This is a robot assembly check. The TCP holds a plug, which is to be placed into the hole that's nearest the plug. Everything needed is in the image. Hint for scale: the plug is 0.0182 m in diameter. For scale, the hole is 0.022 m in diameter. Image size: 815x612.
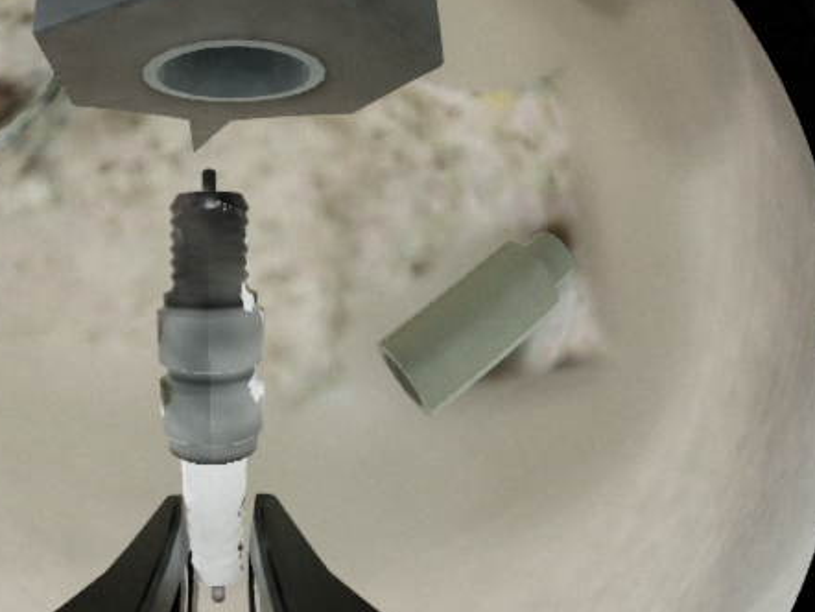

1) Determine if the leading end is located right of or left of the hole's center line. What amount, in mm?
left, 3.9 mm

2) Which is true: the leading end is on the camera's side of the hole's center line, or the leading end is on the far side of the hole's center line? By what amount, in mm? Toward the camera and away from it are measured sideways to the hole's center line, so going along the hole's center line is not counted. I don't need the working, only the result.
far side, 11.6 mm

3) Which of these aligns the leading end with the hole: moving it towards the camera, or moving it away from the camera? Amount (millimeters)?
towards, 11.6 mm

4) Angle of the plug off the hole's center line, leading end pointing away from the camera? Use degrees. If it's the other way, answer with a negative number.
0

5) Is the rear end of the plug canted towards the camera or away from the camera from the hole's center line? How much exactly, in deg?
0 degrees
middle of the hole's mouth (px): (233, 76)
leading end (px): (208, 167)
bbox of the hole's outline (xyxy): [156, 46, 310, 98]
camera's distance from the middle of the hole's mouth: 7.0 cm
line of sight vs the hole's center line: 70 degrees
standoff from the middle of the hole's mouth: 12.1 mm
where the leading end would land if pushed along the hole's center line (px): (208, 99)
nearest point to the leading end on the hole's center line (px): (234, 155)
